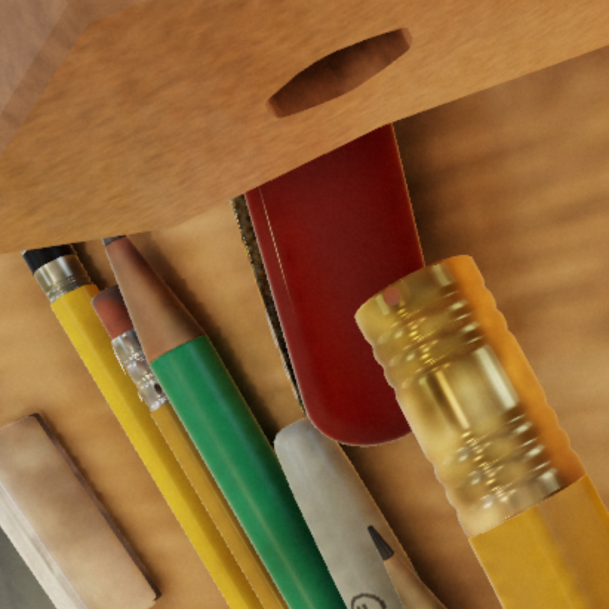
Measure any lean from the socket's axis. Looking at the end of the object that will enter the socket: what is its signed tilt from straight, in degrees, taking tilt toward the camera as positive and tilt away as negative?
-11°
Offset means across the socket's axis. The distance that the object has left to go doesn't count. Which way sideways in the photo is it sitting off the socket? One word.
left
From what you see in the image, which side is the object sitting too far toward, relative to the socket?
The left
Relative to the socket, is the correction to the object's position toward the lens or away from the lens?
Toward the lens
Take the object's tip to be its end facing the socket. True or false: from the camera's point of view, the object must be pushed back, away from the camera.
False
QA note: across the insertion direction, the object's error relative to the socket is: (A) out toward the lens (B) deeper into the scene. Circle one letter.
B
